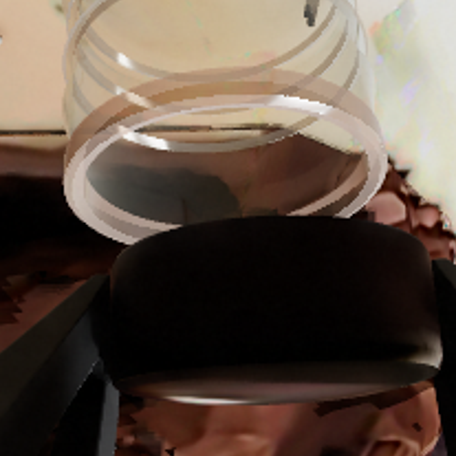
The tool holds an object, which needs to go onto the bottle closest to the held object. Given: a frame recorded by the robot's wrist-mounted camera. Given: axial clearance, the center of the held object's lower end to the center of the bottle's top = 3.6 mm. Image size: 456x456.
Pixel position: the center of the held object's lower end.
(270, 271)
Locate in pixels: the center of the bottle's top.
(227, 193)
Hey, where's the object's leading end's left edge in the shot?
(115, 275)
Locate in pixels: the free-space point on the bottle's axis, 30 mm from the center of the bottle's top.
(249, 403)
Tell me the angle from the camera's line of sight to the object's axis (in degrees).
73
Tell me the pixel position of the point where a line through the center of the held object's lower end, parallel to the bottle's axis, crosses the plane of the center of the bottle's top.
(268, 252)
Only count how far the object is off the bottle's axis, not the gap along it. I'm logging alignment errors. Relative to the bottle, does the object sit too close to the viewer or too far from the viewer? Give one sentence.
It sits too far from the viewer.
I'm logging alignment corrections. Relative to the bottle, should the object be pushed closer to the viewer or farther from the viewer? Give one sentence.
It should be pushed closer to the viewer.
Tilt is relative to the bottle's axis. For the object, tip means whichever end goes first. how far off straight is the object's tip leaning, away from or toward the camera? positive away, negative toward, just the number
-4°
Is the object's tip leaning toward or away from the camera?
It's leaning toward the camera.
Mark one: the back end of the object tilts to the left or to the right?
left
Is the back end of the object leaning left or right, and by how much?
Left, 4°
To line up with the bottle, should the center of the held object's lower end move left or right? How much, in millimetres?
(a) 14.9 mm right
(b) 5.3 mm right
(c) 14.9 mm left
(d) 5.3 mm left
d
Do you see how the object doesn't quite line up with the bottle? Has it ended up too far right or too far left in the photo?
It's ended up too far right.
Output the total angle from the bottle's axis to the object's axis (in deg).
6
